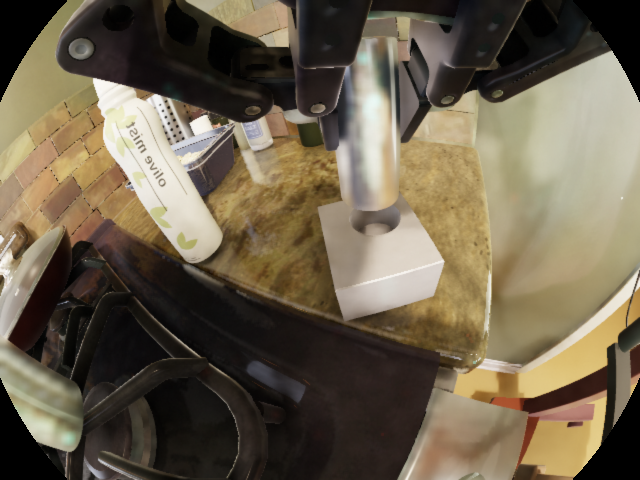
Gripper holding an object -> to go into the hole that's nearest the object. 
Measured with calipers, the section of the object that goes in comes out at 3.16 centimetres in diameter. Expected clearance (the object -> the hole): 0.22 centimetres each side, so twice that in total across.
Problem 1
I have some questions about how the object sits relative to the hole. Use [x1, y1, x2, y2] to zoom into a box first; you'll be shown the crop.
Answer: [160, 50, 550, 440]
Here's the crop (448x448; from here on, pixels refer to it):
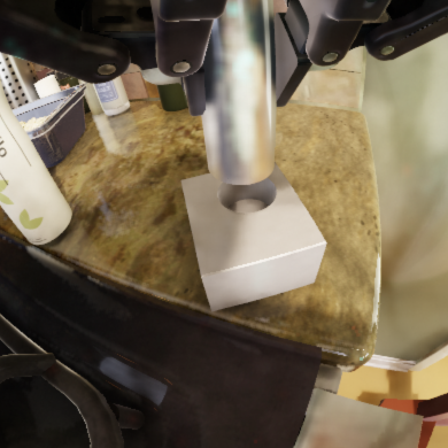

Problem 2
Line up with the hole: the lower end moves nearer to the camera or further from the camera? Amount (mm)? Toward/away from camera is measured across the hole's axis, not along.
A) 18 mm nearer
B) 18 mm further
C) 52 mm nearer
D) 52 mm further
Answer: B

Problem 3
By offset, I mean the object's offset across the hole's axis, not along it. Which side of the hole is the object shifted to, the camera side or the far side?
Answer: The camera side, 18 mm.

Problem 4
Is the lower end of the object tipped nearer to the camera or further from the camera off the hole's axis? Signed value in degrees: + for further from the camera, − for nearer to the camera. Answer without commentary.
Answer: -1

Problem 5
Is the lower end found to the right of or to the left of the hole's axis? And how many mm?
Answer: left, 2 mm

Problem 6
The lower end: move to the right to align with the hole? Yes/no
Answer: yes
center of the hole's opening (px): [246, 191]
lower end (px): [241, 165]
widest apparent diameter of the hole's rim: 59 px
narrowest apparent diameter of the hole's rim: 40 px
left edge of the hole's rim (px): [217, 193]
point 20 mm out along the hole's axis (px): [244, 164]

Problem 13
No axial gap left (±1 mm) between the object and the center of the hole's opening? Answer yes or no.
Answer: no
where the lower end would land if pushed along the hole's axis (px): [245, 213]
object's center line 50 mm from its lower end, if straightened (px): [228, 61]
